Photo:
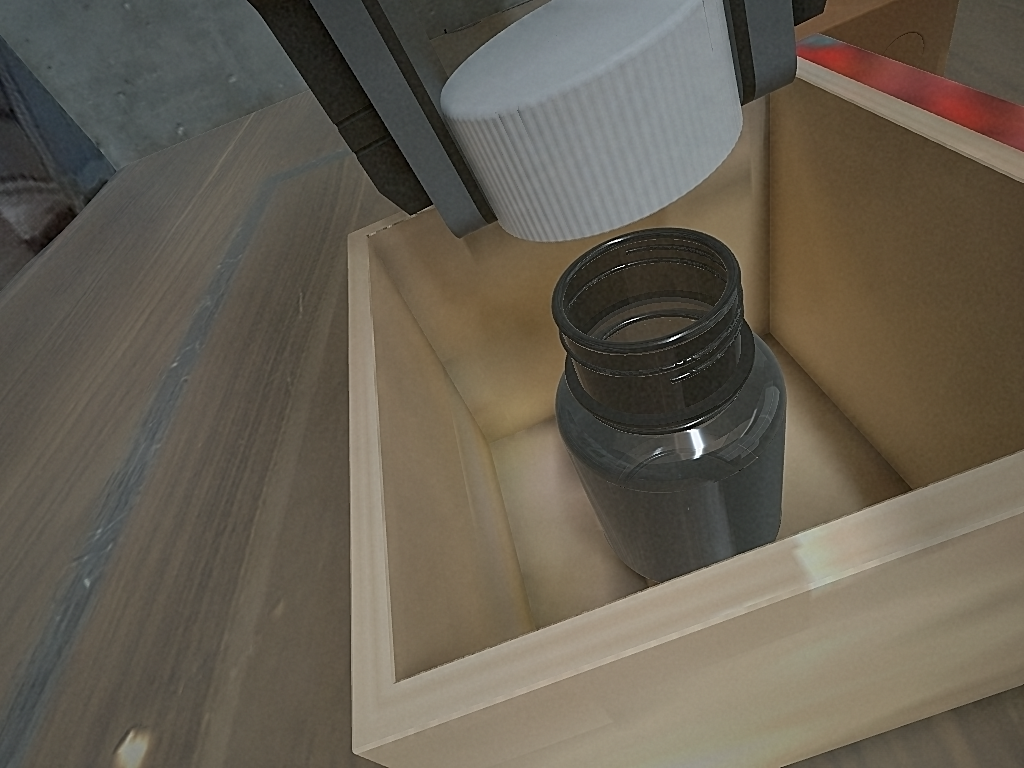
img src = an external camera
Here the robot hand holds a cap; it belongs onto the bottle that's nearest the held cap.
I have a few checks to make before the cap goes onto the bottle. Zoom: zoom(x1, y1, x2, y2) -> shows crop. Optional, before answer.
zoom(370, 0, 980, 610)
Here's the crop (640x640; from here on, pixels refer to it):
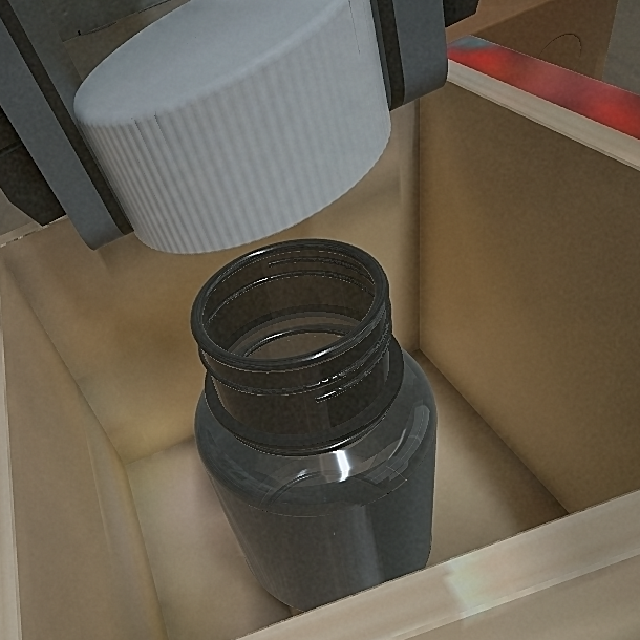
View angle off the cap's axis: 65°
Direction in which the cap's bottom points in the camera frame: [0.42, 0.64, 0.64]
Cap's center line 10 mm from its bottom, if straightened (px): [235, 97]
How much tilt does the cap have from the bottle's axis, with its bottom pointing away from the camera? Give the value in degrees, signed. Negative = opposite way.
-1
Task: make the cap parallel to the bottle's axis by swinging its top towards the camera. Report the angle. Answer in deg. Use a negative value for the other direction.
1
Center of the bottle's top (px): [283, 295]
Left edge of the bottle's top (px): [187, 318]
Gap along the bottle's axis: 23 mm
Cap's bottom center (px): [250, 169]
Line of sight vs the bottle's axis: 52°
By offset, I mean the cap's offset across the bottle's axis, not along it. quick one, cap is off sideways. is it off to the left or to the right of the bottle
to the left
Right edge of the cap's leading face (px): [387, 113]
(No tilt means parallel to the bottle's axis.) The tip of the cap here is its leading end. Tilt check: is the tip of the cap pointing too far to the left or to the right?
right
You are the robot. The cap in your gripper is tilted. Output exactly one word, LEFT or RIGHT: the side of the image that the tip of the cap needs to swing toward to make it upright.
LEFT
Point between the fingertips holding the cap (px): [229, 112]
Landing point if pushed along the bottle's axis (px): [278, 297]
